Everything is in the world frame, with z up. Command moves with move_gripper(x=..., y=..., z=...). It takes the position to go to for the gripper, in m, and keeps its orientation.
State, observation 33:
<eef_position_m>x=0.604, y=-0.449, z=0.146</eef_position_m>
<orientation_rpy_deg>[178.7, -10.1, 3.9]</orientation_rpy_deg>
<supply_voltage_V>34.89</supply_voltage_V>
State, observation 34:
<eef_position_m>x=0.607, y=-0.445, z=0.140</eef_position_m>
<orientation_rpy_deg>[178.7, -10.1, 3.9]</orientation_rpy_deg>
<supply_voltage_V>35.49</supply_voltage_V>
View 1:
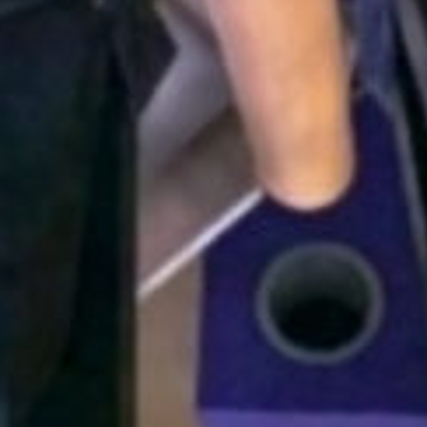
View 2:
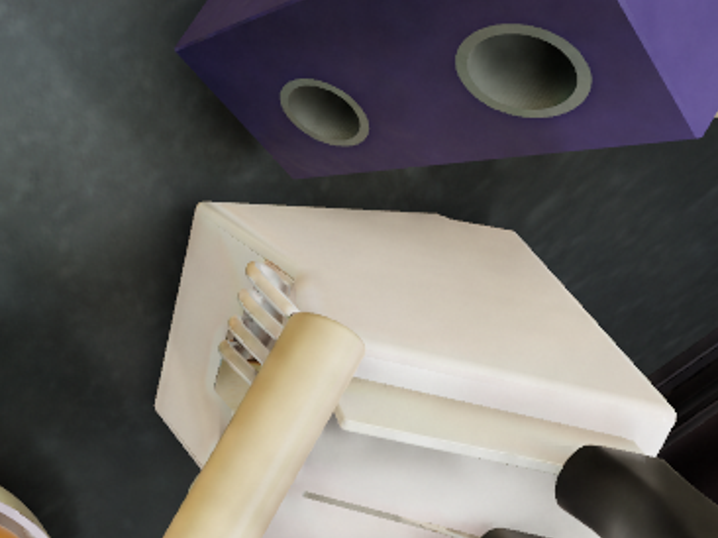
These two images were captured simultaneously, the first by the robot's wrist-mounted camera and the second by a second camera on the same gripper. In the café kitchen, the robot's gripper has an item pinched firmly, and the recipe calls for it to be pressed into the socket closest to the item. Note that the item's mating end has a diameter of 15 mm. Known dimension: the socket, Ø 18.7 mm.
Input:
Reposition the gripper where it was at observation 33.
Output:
move_gripper(x=0.604, y=-0.449, z=0.146)
